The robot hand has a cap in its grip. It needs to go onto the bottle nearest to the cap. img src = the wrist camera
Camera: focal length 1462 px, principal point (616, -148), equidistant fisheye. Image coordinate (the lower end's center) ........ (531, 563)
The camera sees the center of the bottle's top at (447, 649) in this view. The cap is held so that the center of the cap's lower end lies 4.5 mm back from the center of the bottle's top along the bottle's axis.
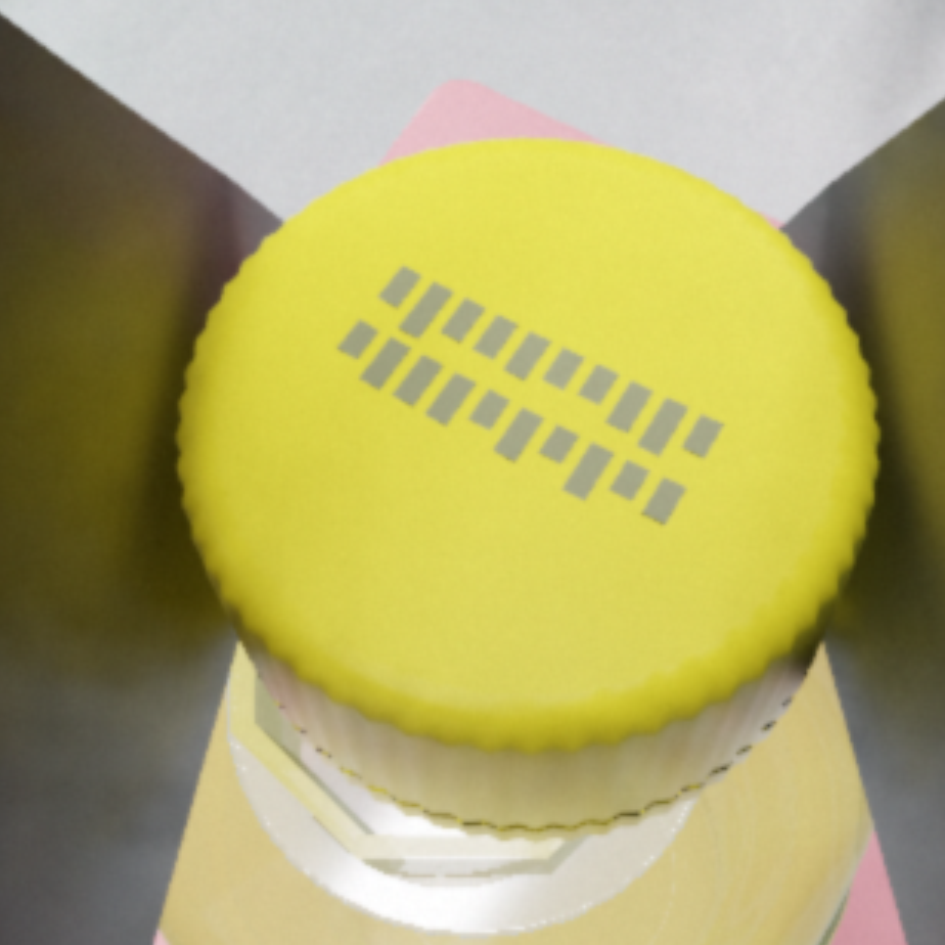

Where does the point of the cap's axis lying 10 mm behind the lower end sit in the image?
(529, 489)
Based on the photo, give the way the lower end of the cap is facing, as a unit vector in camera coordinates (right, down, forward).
[-0.04, 0.76, 0.65]
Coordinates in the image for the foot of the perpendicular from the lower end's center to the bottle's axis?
(441, 632)
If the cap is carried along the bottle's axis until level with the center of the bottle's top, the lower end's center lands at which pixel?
(533, 584)
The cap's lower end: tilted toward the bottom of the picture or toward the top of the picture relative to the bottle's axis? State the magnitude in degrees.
6° down
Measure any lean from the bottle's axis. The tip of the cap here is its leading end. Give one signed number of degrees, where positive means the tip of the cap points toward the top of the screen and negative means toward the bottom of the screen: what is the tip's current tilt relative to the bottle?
-6
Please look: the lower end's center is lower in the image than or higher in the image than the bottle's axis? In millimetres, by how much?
4.1 mm higher
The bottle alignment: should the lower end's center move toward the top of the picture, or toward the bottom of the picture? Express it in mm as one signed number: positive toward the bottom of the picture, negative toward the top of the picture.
4.1
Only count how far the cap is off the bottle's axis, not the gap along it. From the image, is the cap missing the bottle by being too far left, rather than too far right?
No
